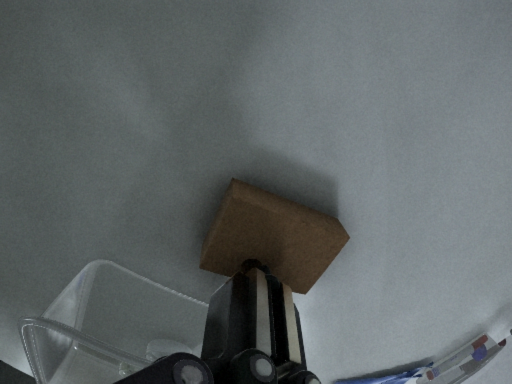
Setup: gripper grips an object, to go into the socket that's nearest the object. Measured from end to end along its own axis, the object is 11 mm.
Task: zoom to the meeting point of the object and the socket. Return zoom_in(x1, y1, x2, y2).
zoom_in(220, 230, 320, 330)
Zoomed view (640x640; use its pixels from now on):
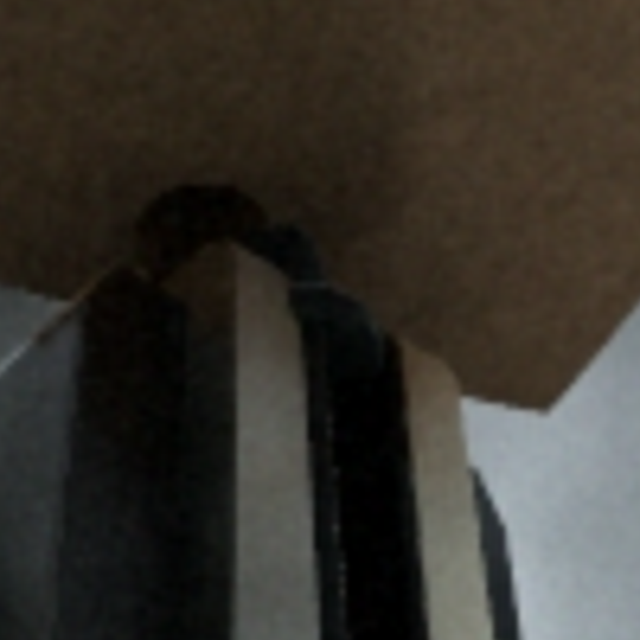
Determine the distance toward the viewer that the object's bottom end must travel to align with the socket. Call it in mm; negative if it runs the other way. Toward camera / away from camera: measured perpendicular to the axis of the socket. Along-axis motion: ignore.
+1.8
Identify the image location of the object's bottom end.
x=271, y=252
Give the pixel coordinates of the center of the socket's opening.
x=199, y=236
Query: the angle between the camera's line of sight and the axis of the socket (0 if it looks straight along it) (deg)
44°
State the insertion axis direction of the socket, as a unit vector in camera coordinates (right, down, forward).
[-0.10, -0.45, 0.89]
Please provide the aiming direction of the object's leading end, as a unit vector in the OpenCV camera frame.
[-0.11, -0.43, 0.90]
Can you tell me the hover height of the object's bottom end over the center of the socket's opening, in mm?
0.6 mm
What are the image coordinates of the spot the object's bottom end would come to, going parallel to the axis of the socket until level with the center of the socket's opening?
x=270, y=246
